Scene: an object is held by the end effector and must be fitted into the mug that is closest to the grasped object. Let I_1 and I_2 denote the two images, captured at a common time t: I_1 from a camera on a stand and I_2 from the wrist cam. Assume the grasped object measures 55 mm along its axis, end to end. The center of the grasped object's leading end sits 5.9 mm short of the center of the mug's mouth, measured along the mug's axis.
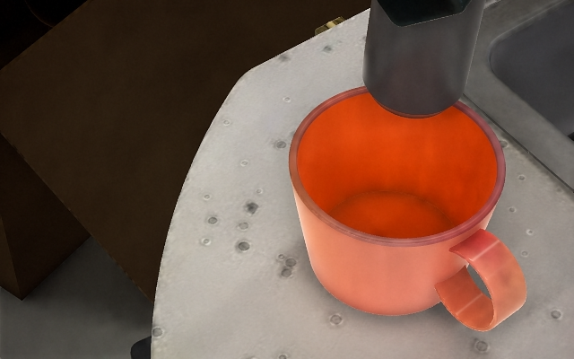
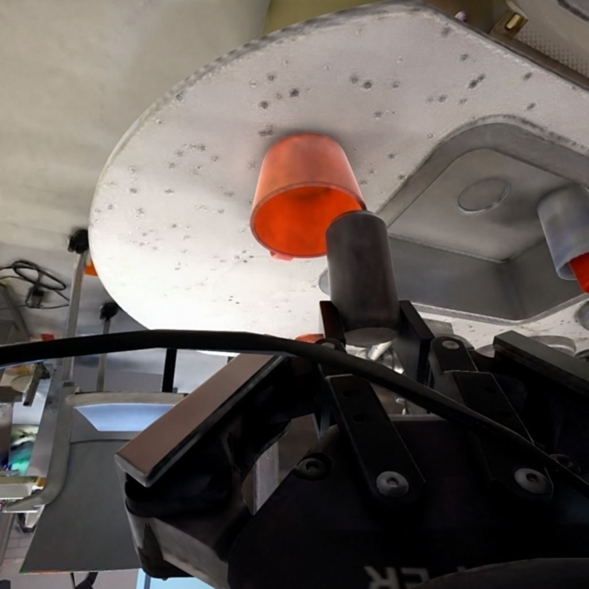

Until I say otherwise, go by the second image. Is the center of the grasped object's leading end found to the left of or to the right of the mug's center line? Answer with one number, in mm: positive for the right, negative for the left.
+21.5
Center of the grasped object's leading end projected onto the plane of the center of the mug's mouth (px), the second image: [353, 215]
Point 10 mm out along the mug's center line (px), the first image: [399, 133]
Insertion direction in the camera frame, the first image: [0.00, 0.66, 0.76]
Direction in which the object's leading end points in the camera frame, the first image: [-0.06, 0.62, 0.78]
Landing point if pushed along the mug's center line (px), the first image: [410, 101]
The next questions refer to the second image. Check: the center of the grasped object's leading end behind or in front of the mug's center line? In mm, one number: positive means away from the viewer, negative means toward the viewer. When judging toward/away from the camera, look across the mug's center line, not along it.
-3.6
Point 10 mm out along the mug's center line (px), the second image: [310, 242]
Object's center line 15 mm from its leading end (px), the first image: [419, 46]
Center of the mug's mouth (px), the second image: [309, 225]
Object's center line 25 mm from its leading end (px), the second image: [360, 272]
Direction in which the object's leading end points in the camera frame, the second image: [-0.03, -0.91, 0.42]
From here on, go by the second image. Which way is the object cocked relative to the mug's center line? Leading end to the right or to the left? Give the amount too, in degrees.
Right, 0.9°
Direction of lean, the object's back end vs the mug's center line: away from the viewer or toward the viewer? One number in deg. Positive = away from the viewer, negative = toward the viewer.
+3.6
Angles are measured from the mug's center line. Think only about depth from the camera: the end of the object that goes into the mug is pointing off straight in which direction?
Toward the camera
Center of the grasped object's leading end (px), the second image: [354, 225]
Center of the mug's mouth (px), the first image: [397, 159]
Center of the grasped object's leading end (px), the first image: [412, 85]
